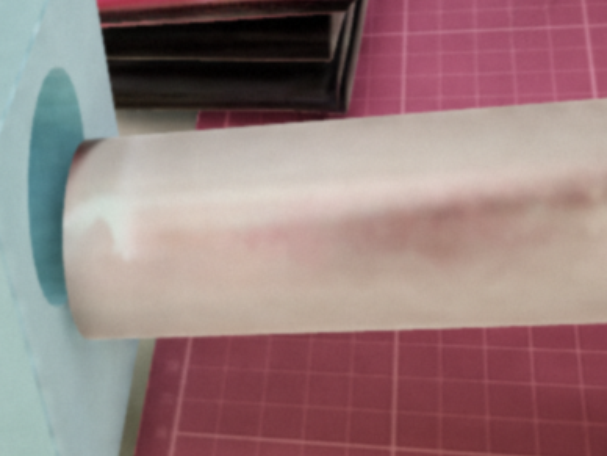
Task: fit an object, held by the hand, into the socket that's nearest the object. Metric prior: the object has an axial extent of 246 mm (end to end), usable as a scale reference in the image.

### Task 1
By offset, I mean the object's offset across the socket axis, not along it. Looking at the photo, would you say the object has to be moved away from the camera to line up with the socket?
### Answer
No
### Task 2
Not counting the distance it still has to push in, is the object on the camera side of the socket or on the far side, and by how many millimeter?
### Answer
On the far side, 19.6 mm.
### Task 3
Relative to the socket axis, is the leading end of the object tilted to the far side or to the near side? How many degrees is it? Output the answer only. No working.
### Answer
2° to the far side
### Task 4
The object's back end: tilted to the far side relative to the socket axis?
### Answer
no
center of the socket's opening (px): [60, 186]
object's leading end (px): [89, 238]
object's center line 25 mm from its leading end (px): [211, 231]
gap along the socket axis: 1.0 mm
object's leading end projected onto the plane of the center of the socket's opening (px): [84, 238]
